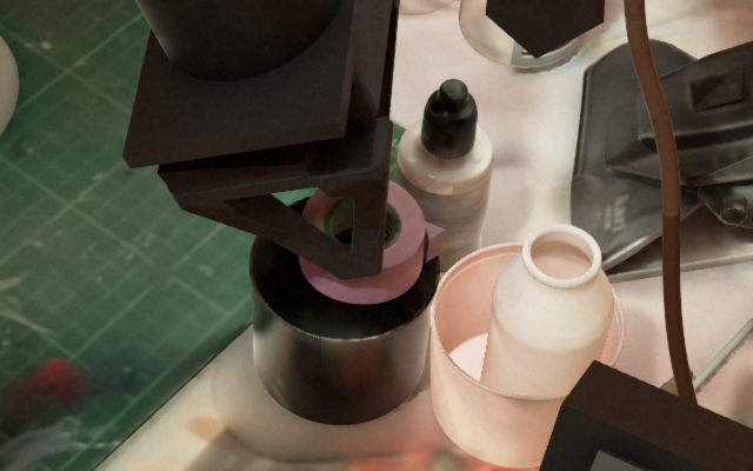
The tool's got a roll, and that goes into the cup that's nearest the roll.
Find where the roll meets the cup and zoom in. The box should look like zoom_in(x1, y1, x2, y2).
zoom_in(150, 20, 590, 460)
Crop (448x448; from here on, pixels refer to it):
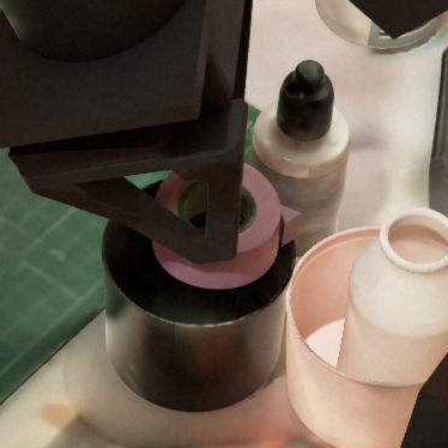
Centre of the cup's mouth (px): (198, 248)
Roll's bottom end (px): (214, 239)
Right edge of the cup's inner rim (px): (292, 254)
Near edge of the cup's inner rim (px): (193, 324)
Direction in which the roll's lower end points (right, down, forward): [-0.07, 0.61, 0.79]
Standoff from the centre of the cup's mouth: 4 mm
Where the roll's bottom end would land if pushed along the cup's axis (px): (214, 247)
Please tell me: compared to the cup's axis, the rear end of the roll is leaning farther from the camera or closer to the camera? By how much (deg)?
Closer, 1°
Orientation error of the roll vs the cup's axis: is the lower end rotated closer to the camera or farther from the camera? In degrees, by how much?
Farther, 1°
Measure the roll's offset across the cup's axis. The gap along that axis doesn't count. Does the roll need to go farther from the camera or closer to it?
Closer to the camera, by 1 mm.
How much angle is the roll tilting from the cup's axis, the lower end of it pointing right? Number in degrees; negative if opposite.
-1
